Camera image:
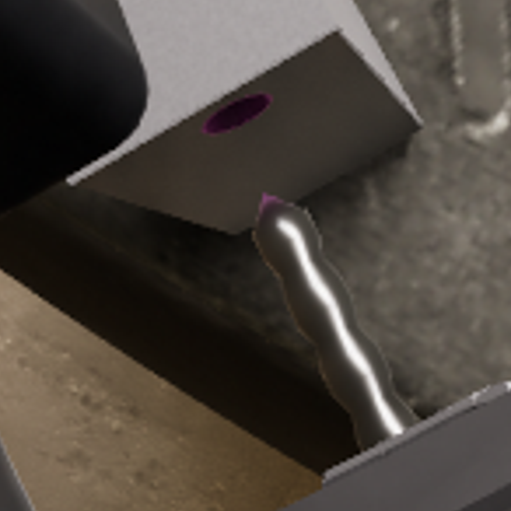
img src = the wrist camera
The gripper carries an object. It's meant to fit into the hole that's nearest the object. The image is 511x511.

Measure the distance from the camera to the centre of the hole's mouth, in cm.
18.7 cm
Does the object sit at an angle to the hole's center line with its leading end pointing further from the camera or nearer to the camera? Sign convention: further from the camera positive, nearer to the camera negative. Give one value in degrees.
+1
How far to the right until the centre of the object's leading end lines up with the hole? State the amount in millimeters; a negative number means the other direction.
+1.9
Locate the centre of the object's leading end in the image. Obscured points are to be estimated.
(263, 193)
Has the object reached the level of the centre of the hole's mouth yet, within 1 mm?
no
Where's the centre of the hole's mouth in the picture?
(237, 114)
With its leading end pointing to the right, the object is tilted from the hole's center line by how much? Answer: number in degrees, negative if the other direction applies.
0
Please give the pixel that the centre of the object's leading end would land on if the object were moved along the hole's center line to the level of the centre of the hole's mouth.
(226, 119)
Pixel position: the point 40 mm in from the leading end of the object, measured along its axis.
(379, 415)
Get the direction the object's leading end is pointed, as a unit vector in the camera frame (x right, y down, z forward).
[-0.46, -0.81, 0.36]
